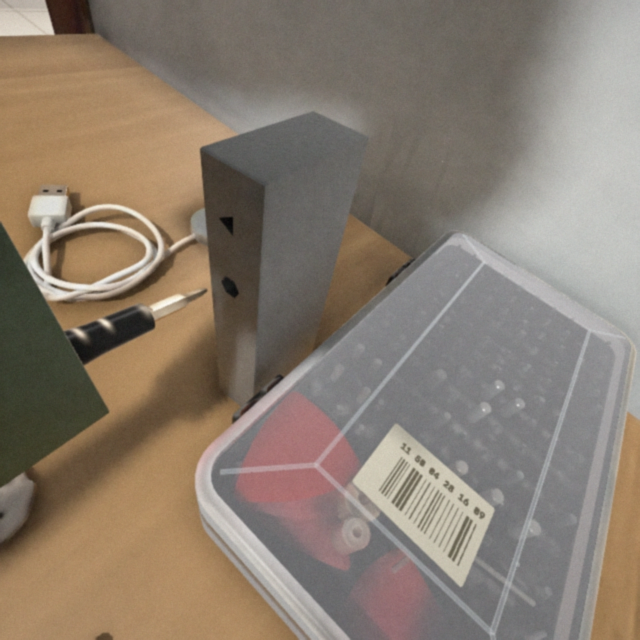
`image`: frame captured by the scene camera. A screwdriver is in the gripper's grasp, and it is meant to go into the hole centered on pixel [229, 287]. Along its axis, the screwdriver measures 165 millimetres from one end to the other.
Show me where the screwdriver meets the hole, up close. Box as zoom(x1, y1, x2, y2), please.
zoom(110, 230, 280, 400)
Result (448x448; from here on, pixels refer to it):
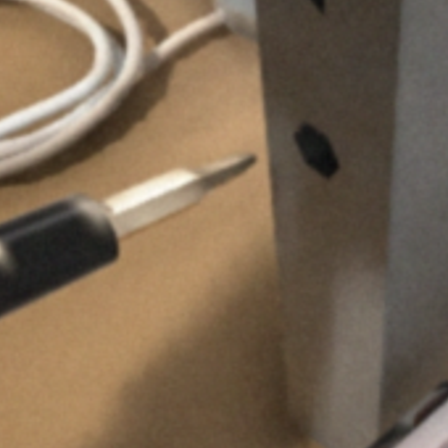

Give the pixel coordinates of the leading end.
x=254, y=157

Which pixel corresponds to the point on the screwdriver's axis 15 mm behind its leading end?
x=127, y=213

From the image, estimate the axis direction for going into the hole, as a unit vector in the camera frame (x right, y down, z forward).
[0.58, -0.55, 0.60]

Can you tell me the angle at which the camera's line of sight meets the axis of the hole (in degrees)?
60.8

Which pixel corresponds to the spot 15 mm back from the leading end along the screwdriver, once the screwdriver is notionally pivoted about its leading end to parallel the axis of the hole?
x=131, y=236

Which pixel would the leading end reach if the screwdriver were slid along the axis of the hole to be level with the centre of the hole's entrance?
x=273, y=145

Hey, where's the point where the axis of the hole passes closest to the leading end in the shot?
x=296, y=163

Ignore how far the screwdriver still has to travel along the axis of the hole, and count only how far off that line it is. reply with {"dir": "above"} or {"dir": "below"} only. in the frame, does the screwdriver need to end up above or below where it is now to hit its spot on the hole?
{"dir": "below"}

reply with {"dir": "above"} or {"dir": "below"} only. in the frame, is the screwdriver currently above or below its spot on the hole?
{"dir": "above"}

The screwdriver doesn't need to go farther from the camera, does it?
No, it doesn't.

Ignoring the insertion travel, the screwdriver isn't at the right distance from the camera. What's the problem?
It's too far from the camera.

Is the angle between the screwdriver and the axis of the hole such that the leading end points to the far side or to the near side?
Far side

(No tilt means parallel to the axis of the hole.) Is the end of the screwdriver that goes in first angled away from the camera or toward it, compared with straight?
away
